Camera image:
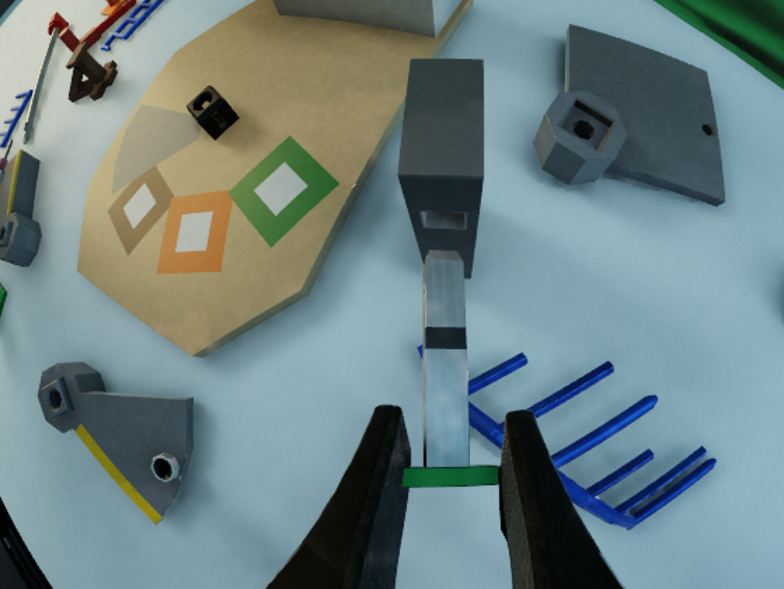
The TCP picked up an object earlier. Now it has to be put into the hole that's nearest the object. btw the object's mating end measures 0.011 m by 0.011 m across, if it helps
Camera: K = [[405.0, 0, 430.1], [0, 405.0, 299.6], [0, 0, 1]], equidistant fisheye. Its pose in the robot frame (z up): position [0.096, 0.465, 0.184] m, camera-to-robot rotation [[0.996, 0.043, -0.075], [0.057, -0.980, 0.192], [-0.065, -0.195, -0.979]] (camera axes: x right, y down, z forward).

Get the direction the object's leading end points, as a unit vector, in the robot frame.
[-0.08, 0.98, -0.18]
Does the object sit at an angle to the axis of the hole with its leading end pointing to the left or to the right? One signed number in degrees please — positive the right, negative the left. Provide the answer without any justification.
-3.7
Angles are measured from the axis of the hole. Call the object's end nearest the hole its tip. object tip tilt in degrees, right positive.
-3.7
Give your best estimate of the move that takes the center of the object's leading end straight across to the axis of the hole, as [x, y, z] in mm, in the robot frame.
[0.2, 0.0, 2.5]
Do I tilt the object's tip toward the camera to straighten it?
Yes.
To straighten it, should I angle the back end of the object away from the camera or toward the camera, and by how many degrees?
Away from the camera, 10.7 degrees
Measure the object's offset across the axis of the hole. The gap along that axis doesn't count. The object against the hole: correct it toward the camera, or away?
toward the camera
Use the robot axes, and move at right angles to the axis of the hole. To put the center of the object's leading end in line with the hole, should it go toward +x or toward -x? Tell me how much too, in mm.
0 mm
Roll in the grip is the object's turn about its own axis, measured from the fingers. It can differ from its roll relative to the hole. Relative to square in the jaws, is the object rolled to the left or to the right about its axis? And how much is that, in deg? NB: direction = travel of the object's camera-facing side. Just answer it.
9.9° right
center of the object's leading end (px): (442, 256)
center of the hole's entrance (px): (444, 220)
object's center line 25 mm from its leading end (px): (443, 336)
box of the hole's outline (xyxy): [421, 211, 465, 229]
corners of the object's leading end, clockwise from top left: (427, 248), (459, 249), (455, 263), (425, 263)
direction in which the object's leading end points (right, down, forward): [-0.01, -0.93, 0.37]
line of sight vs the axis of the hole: 67.6°
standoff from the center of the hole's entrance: 11 mm
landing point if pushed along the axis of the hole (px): (443, 223)
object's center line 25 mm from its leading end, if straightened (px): (437, 339)
